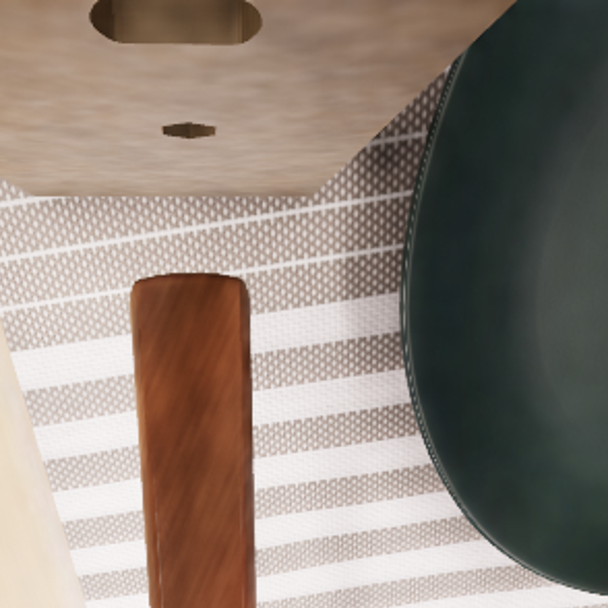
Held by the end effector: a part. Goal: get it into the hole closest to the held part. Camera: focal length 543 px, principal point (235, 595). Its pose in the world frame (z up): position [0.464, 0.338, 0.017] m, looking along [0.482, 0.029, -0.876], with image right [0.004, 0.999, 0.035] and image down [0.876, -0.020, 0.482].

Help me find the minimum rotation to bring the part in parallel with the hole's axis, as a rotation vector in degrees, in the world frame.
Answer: [0, 27, -1]
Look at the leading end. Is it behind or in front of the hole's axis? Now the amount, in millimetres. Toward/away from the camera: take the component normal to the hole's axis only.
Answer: behind, 8.7 mm
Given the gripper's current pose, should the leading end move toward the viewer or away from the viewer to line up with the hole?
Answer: toward
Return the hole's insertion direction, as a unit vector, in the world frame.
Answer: [-1.00, 0.00, 0.00]
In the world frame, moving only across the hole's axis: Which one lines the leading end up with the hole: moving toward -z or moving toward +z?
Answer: +z
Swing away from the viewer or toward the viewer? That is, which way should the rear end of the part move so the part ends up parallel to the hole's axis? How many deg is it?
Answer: away, 27°
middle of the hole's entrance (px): (176, 23)
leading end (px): (189, 280)
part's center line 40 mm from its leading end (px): (202, 571)
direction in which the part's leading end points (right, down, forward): [-0.04, -1.00, -0.03]
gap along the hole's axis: 22.8 mm
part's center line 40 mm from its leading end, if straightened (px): (199, 547)
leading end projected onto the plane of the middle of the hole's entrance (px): (180, 56)
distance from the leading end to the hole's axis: 8.7 mm
